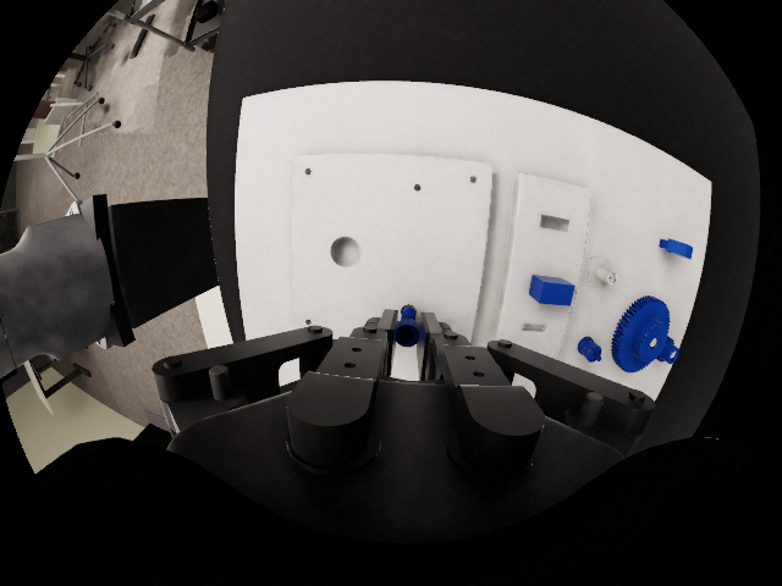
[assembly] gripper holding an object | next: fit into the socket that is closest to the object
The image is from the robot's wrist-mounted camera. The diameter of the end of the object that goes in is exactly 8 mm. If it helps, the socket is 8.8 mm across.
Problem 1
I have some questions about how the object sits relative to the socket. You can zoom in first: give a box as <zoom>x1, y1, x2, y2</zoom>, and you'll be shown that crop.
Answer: <zoom>340, 270, 470, 400</zoom>
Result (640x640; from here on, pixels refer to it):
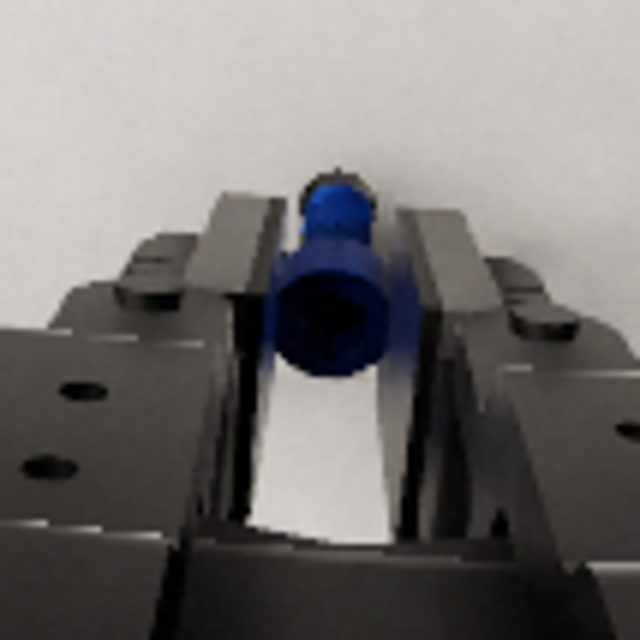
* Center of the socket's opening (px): (337, 207)
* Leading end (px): (337, 212)
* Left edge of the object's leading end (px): (303, 210)
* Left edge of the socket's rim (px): (299, 203)
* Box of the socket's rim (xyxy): [299, 172, 375, 241]
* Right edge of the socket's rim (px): (375, 210)
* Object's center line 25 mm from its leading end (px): (332, 311)
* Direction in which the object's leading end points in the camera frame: [0.08, -0.33, 0.94]
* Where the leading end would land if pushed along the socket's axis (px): (338, 210)
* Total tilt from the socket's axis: 2 degrees
